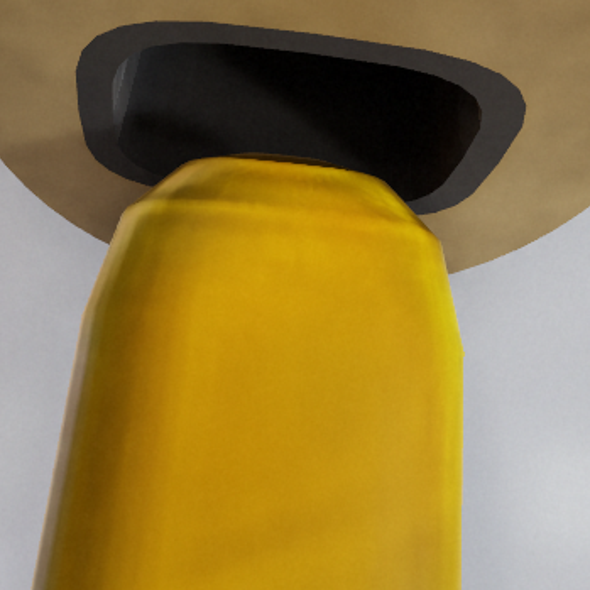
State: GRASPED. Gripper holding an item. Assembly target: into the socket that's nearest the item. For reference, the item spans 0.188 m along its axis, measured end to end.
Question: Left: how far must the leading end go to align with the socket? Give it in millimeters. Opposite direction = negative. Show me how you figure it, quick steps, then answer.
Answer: Leading end at (284, 166), socket at (286, 134)
Gap along the axis ≈ 3.4 mm
Pushed straight in, it lands at (286, 136)
Its miss has a component of 0.4 px right
Scale that way ≈ 11.56 px/mm
Offset = 0.4 / 11.56 = 0.0 mm
=> 0.0
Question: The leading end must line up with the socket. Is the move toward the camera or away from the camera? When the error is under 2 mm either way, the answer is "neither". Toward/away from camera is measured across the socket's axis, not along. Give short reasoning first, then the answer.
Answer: Leading end at (284, 166), socket at (286, 134)
Gap along the axis ≈ 3.4 mm
Pushed straight in, it lands at (286, 136)
Its miss has a component of 2.1 px away from the camera
Scale that way ≈ 7.85 px/mm
Offset = 2.1 / 7.85 = 0.3 mm
=> neither
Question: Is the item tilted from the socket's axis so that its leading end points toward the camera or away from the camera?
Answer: Toward
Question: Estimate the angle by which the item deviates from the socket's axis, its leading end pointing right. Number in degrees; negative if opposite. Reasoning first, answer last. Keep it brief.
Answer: Leading end at (284, 166)
30 mm back along its center line: (250, 551)
If it were straight, that would be at (253, 554)
The difference has a component of 3.7 px left
At about 15.35 px/mm, that's 3.7 / 15.35 = 0.2 mm
Its tail end leans asin(0.2 / 30) = 0° that way
=> 0
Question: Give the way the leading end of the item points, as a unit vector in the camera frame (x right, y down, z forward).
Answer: [0.12, -0.95, 0.28]
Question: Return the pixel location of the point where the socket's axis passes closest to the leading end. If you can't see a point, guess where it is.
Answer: (283, 164)
